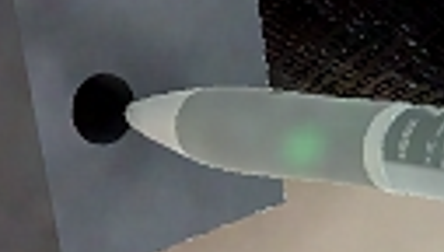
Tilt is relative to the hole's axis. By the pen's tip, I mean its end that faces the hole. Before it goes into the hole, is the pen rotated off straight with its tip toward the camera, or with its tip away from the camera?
It's rotated with its tip away from the camera.
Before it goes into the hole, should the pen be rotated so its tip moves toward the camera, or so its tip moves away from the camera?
It should be rotated so its tip moves toward the camera.
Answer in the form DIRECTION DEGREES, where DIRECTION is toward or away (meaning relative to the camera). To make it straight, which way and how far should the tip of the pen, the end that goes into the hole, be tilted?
toward 5
